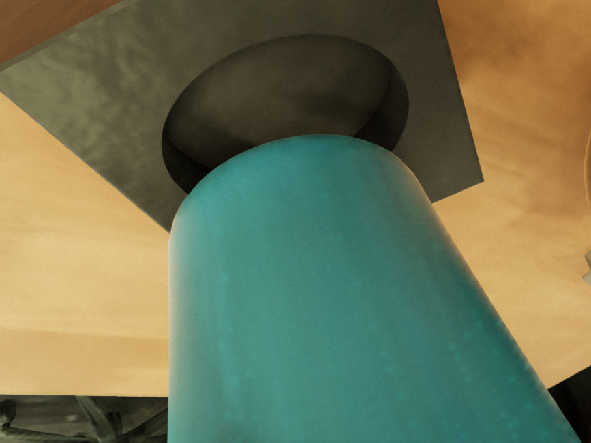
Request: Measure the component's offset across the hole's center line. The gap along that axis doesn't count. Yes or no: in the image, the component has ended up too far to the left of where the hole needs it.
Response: Yes
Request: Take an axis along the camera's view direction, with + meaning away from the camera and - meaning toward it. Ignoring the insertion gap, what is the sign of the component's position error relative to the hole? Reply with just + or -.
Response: +
